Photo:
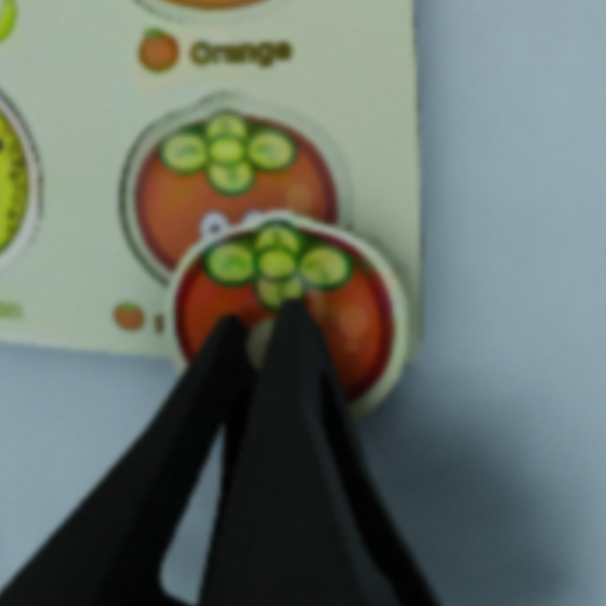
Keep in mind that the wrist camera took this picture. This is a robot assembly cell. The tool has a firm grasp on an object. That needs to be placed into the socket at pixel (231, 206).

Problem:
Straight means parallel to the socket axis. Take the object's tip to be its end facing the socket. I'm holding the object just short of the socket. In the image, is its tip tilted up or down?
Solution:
Down
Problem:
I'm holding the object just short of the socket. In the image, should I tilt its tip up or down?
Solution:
Up
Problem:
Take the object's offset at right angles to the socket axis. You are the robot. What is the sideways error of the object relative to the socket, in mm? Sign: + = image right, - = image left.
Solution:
+14 mm
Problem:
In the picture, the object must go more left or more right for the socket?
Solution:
More left
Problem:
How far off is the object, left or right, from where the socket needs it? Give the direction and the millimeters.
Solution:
14 mm right
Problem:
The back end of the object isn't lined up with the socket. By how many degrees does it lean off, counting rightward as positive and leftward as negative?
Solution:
-4°
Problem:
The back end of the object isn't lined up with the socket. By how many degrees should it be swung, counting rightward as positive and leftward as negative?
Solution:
+4°
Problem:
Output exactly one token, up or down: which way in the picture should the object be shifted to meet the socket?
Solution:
up
